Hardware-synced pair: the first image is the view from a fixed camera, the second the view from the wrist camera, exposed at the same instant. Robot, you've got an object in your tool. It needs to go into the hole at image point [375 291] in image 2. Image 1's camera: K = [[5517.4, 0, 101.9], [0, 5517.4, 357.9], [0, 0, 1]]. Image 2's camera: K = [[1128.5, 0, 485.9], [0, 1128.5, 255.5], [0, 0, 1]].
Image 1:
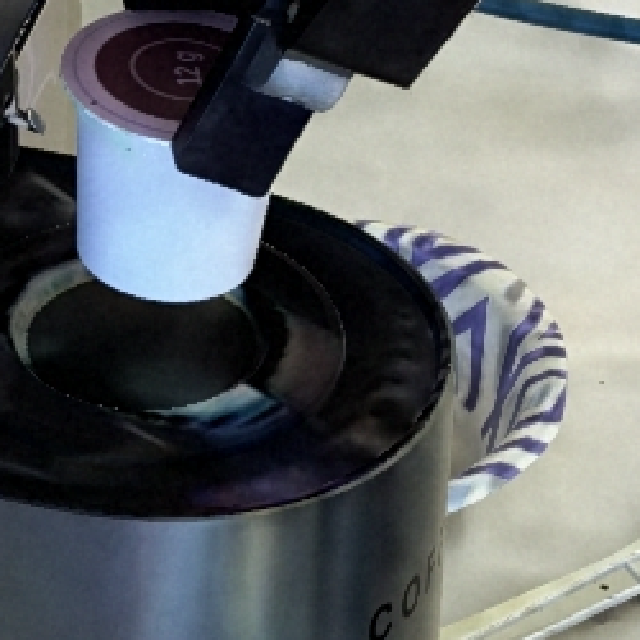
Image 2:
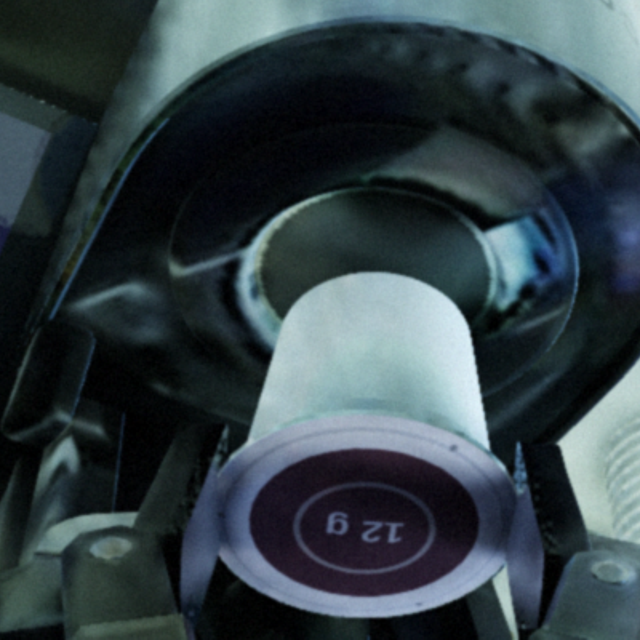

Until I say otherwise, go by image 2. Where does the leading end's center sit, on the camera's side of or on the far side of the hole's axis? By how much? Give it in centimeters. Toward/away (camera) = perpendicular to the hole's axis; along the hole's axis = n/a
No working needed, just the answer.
Camera's side, 0.44 cm

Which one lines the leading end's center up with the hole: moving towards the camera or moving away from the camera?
Away

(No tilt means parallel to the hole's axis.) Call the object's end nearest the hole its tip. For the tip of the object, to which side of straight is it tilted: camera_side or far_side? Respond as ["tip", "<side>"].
["tip", "far_side"]

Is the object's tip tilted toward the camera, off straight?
No.

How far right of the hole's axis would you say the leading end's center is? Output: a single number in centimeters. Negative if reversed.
+0.07

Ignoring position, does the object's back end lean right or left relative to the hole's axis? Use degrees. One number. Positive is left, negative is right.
0

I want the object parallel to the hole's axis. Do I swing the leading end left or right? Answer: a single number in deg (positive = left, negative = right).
0

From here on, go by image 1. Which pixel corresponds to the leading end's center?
[165, 252]

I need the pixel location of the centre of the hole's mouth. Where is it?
[141, 328]

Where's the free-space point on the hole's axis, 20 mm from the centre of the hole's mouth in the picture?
[143, 250]

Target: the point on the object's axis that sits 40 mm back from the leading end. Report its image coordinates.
[183, 90]

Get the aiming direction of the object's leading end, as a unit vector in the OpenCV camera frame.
[-0.09, 0.81, 0.58]

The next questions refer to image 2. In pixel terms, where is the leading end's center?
[376, 344]

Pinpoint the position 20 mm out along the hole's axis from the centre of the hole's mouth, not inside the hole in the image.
[371, 361]

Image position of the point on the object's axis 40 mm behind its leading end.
[367, 506]

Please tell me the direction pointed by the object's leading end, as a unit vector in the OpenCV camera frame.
[-0.04, -0.61, 0.79]

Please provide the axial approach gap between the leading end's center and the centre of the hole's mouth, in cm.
1.94 cm

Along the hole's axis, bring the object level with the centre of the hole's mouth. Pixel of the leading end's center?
[379, 275]

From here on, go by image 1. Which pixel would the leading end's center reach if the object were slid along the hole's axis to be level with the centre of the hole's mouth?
[163, 328]
